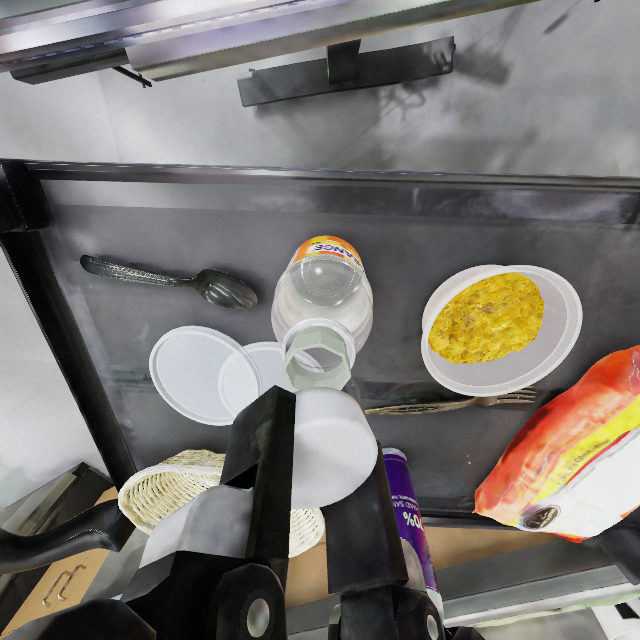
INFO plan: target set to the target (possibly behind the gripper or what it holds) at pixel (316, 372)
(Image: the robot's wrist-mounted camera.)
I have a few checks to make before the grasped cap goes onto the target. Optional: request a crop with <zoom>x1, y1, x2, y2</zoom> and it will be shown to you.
<zoom>210, 300, 450, 540</zoom>
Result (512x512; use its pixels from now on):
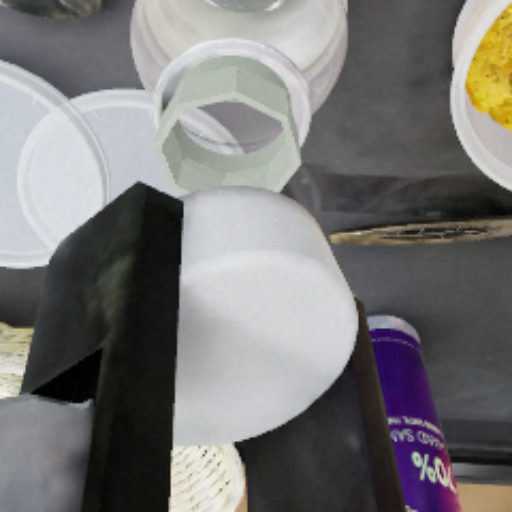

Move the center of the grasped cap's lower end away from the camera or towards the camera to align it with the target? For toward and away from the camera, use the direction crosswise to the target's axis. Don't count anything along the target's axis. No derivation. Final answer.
Away

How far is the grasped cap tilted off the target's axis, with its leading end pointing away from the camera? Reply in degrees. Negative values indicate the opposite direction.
4

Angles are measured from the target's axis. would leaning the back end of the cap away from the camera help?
yes

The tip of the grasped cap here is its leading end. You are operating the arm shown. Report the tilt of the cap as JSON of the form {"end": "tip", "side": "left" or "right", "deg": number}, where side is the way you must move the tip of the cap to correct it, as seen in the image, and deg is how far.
{"end": "tip", "side": "right", "deg": 16}

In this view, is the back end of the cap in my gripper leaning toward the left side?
No

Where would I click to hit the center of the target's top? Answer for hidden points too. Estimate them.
(227, 155)

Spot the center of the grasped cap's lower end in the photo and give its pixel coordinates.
(216, 280)

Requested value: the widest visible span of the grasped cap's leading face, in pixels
236 px

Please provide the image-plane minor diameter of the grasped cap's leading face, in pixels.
171 px

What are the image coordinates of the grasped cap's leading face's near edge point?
(222, 183)

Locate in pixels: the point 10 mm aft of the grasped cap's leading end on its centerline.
(231, 336)

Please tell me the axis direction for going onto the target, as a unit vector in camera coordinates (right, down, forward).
[0.04, -0.46, 0.89]

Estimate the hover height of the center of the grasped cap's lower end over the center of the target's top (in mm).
32 mm

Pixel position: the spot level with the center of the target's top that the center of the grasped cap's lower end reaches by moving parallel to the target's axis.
(227, 148)
